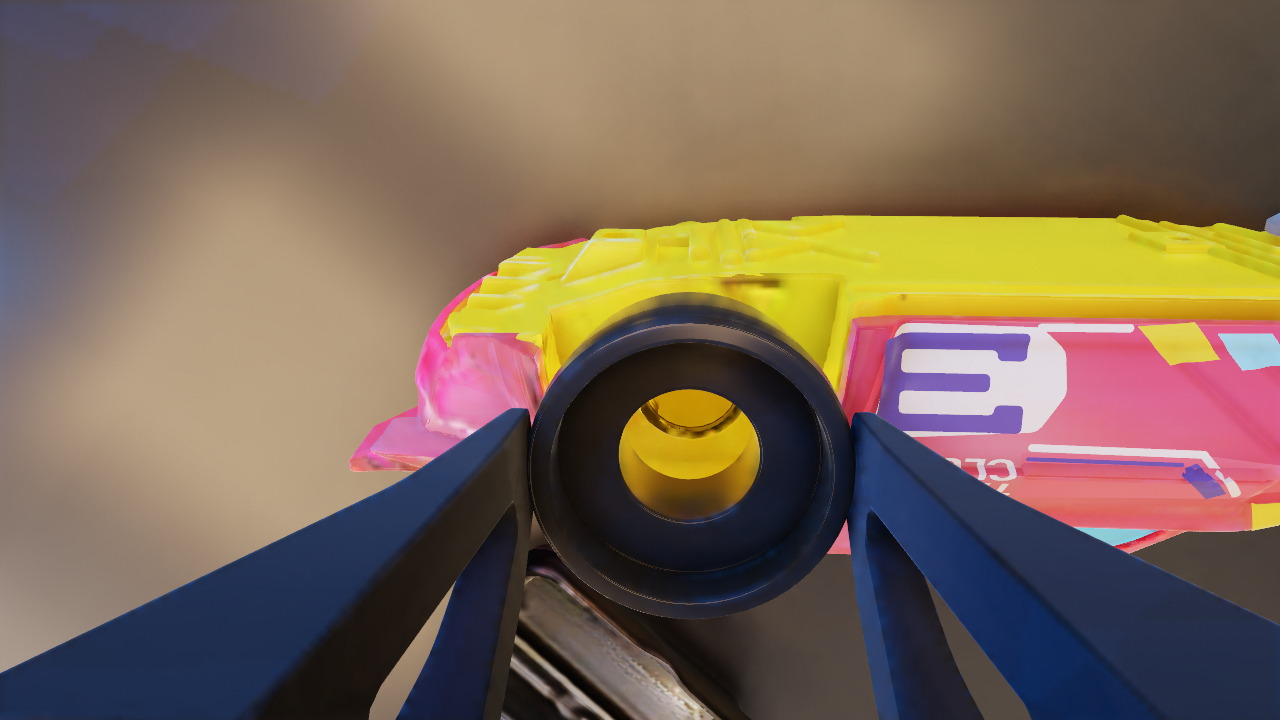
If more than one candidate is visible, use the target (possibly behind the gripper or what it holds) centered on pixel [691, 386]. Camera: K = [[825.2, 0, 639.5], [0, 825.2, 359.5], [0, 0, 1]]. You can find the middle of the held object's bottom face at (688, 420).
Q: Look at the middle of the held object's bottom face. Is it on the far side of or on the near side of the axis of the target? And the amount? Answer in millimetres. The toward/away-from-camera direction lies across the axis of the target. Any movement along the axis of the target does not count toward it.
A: 5 mm to the far side
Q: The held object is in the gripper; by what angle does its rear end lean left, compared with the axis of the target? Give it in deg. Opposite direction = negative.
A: 0
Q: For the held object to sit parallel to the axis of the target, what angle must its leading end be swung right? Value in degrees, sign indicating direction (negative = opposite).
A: 0
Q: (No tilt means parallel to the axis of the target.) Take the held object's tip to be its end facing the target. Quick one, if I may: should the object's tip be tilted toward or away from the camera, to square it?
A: Toward
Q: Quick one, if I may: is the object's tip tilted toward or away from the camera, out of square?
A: Away
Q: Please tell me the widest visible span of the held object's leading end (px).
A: 265
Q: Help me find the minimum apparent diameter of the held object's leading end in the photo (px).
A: 246
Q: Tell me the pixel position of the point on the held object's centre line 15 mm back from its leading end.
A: (689, 456)
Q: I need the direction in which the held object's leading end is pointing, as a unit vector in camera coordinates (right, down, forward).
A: [0.05, -0.29, 0.95]
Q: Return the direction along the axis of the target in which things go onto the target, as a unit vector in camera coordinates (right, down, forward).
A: [0.06, -0.33, 0.94]
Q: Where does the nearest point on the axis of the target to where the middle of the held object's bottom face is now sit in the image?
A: (691, 393)
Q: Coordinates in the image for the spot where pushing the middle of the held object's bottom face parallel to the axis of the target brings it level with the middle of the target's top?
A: (688, 412)
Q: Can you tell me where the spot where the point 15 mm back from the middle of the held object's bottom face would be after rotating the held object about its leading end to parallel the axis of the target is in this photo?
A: (688, 459)
